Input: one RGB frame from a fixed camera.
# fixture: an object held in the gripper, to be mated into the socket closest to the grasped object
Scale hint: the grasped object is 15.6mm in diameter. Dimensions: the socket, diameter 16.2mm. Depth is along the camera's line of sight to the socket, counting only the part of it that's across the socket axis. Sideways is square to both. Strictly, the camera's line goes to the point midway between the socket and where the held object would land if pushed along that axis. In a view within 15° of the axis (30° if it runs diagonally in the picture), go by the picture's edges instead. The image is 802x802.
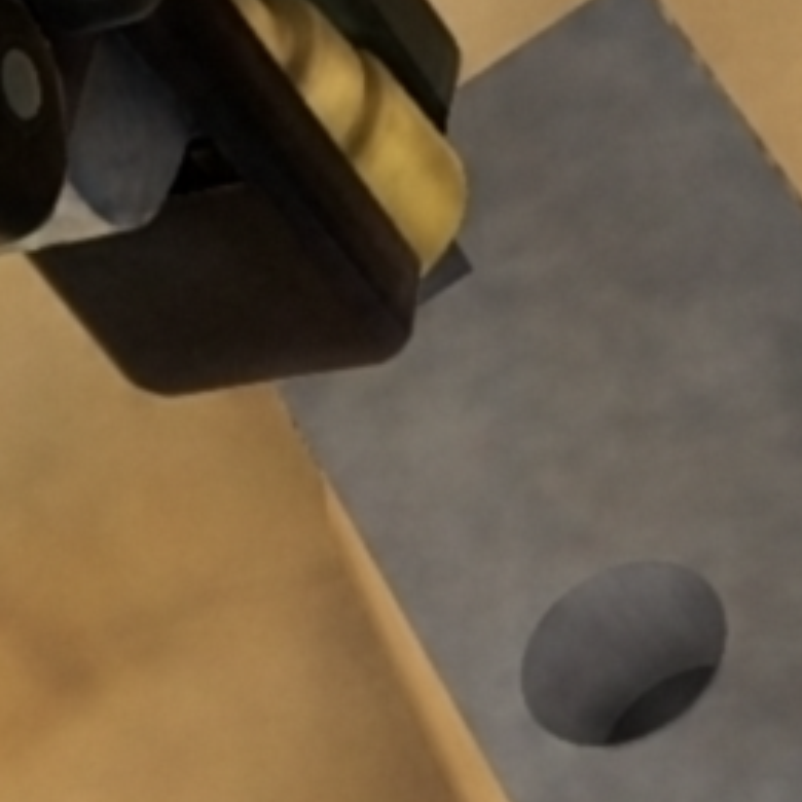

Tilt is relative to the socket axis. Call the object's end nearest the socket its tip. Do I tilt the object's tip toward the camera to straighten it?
No.
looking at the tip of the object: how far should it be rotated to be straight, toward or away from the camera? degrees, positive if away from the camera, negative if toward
+2°
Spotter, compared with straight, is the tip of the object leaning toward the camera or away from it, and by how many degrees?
Toward the camera, 2°
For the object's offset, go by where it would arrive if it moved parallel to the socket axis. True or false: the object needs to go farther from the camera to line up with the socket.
False
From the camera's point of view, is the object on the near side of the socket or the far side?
The far side.
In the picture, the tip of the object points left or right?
right
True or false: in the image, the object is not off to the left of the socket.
True
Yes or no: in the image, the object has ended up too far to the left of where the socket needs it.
No
